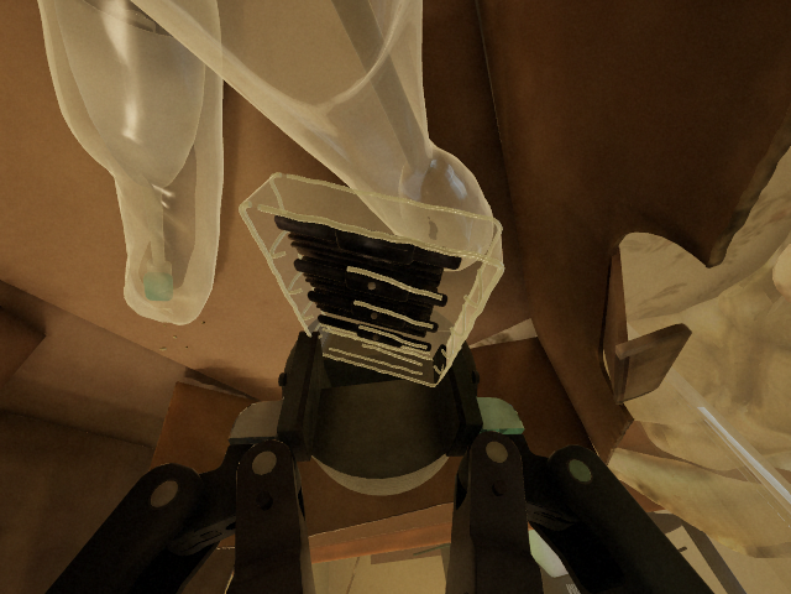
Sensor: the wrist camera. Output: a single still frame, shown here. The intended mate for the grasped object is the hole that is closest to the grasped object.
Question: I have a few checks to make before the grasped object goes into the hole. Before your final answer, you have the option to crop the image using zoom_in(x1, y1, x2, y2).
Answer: zoom_in(140, 100, 510, 470)
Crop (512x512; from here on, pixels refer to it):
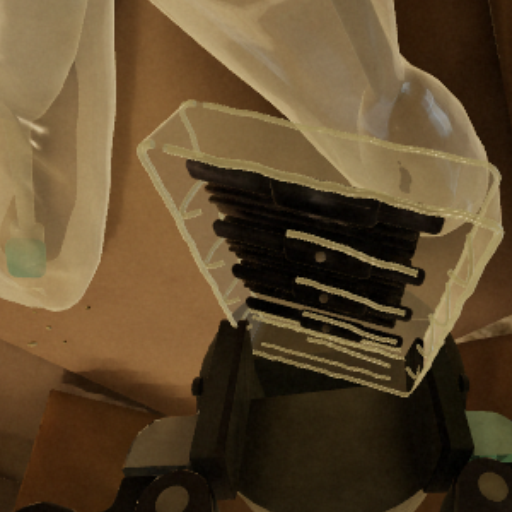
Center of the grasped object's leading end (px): (332, 358)
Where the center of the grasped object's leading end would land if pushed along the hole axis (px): (333, 370)
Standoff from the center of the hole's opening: 7.4 mm
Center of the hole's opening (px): (332, 370)
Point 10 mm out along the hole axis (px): (331, 353)

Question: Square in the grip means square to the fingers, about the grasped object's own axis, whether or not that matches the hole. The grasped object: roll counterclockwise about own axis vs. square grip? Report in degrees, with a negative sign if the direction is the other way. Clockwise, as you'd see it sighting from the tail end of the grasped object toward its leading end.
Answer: -18
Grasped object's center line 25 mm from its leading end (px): (330, 321)
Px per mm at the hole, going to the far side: 3.1
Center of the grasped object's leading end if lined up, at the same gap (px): (331, 357)

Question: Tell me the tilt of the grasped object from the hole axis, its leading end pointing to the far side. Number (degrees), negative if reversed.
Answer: 10

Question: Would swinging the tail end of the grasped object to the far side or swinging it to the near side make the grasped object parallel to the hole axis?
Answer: Far side

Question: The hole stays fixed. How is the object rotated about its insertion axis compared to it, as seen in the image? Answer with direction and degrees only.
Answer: clockwise 22 degrees

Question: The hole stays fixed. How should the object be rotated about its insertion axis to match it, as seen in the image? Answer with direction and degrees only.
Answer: counterclockwise 22 degrees

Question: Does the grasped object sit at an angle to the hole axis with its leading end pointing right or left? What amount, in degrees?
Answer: 0°
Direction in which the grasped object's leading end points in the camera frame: [-0.03, 0.51, 0.86]
